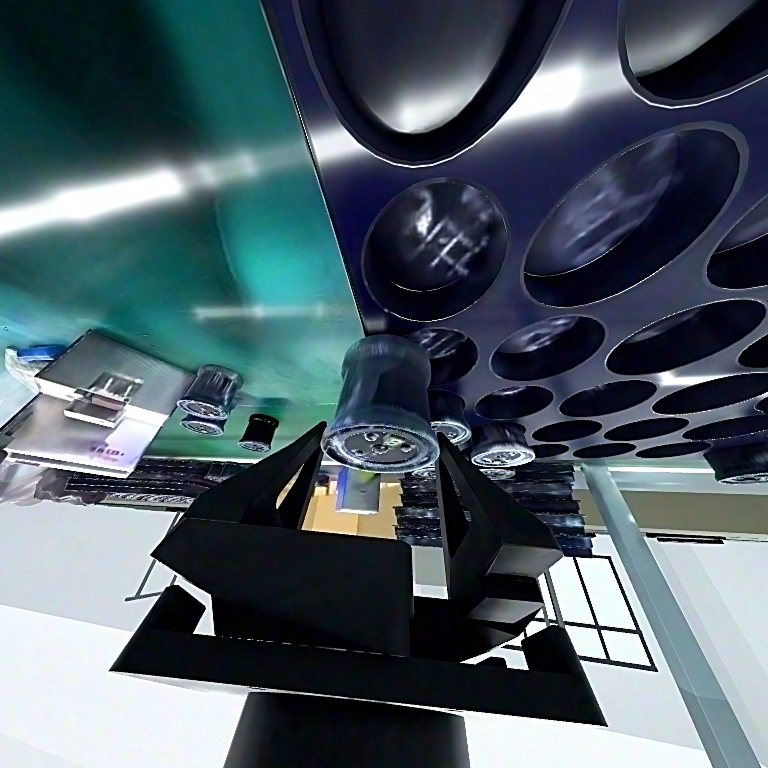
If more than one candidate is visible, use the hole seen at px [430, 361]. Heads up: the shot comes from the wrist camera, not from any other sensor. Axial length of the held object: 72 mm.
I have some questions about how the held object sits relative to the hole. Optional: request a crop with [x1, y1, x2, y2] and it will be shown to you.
[230, 270, 550, 590]
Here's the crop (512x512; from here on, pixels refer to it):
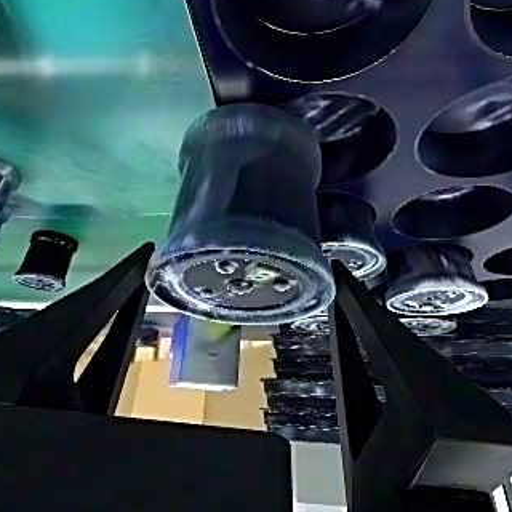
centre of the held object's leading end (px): (250, 157)
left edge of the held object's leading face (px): (183, 158)
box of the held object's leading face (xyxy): [181, 101, 320, 199]
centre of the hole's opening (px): (321, 146)
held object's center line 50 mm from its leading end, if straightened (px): (244, 248)
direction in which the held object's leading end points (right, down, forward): [0.06, -0.77, 0.64]
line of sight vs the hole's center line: 50°

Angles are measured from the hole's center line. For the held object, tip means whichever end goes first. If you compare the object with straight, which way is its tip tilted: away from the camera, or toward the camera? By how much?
Away from the camera, 5 degrees

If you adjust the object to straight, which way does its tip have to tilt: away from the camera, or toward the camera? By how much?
Toward the camera, 5 degrees
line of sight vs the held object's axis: 46°
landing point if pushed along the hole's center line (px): (250, 145)
